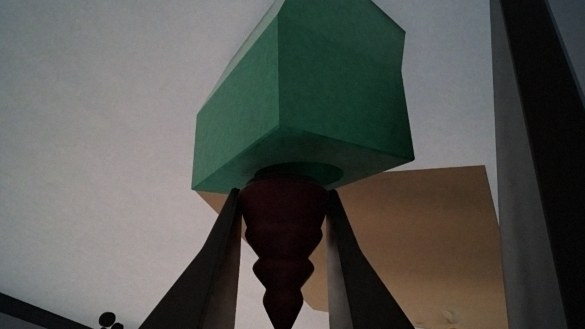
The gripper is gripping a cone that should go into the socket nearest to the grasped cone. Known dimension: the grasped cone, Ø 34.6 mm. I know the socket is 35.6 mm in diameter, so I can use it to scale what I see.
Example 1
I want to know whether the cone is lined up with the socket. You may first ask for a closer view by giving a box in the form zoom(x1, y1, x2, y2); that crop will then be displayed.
zoom(150, 49, 430, 329)
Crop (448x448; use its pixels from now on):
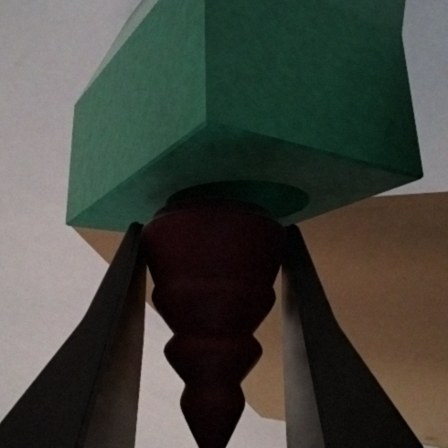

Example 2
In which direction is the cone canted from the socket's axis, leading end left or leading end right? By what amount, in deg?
1.5° right

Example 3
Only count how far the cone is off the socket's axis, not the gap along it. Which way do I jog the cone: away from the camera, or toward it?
away

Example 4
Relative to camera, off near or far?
Near

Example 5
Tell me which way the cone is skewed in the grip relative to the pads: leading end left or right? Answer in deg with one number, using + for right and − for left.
-0.7

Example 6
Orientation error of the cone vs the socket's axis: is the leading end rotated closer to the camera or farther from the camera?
farther

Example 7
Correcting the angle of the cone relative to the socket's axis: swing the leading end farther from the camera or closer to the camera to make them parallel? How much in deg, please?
4.6° closer
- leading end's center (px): [214, 216]
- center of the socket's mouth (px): [237, 204]
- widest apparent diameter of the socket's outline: 144 px
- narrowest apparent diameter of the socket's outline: 43 px
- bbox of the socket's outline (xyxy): [165, 180, 310, 223]
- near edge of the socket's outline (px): [239, 180]
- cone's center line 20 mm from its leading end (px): [213, 299]
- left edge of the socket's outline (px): [166, 206]
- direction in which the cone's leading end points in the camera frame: [0.00, -0.91, 0.40]
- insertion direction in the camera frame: [-0.03, -0.94, 0.33]
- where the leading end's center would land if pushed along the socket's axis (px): [214, 200]
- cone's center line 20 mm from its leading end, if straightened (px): [216, 301]
